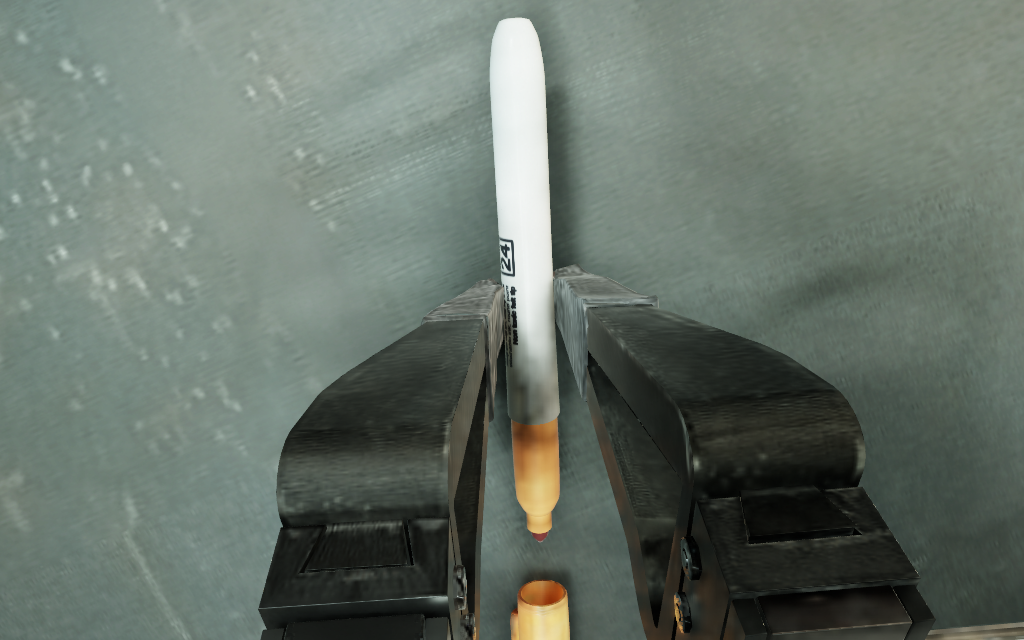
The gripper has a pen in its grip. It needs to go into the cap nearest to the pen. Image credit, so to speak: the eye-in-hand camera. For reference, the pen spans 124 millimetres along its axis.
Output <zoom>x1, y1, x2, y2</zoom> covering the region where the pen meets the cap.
<zoom>410, 380, 660, 630</zoom>
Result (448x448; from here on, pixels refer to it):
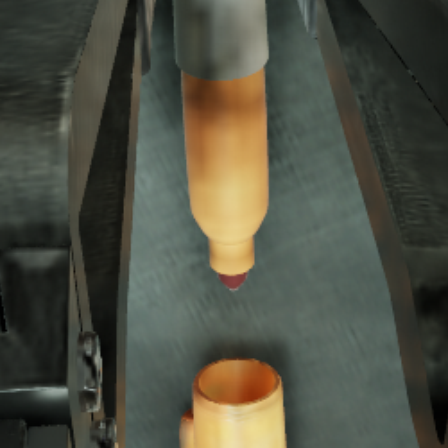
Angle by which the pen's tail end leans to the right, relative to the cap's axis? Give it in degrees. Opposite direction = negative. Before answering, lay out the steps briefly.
Leading end at (233, 289)
30 mm back along its center line: (224, 104)
If it were straight, that would be at (223, 89)
The difference has a component of 0.1 px to the left
At about 7.23 px/mm, that's 0.1 / 7.23 = 0.0 mm
Its tail end leans asin(0.0 / 30) = 0° that way
So: 0
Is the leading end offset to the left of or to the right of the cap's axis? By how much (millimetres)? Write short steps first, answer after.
Leading end at (233, 289), cap at (236, 381)
Gap along the axis ≈ 14.5 mm
Pushed straight in, it lands at (238, 381)
Its miss has a component of 1.1 px to the right
Scale that way ≈ 6.83 px/mm
Offset = 1.1 / 6.83 = 0.2 mm
So: Right, 0.2 mm
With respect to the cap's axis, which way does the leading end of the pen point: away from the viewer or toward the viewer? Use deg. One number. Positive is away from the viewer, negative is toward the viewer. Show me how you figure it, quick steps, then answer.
If it were straight, the pen would be seen about 62° from end-on
It's seen about 53° from end-on
Its tail end leans 62 - 53 = 9° toward the viewer, so its leading end points away from the viewer
So: +9
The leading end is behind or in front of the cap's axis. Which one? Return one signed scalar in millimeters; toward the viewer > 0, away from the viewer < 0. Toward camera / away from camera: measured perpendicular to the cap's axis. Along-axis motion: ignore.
+0.2
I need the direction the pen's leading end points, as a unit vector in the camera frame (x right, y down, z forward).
[0.06, 0.95, 0.32]
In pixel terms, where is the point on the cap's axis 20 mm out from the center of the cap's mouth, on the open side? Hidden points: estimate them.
(230, 252)
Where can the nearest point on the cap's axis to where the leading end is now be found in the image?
(232, 288)
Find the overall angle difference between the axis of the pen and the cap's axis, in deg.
10 degrees
